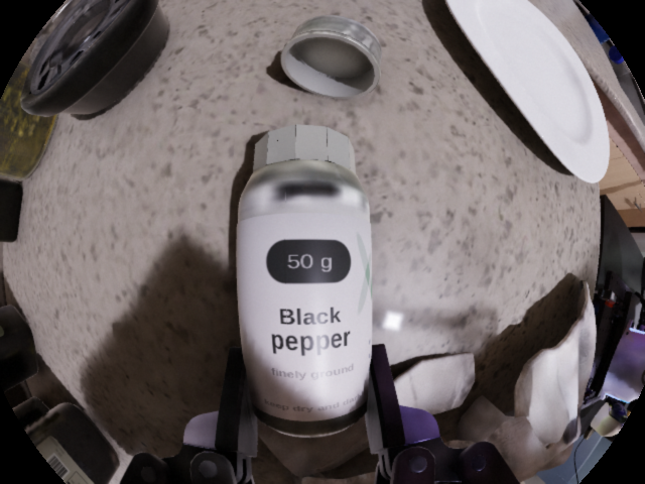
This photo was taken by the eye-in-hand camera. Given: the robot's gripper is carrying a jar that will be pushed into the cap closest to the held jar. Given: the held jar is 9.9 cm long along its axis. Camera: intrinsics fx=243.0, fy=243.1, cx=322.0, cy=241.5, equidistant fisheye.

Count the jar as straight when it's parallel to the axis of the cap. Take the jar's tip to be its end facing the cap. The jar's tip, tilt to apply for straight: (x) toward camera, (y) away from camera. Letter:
x
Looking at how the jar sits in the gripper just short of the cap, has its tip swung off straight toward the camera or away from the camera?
Its tip has swung 7° away from the camera.
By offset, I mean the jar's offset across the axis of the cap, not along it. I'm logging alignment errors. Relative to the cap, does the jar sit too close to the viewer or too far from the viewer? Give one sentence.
It sits too far from the viewer.
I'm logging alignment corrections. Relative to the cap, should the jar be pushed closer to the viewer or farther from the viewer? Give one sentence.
It should be pushed closer to the viewer.
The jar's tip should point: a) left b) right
b
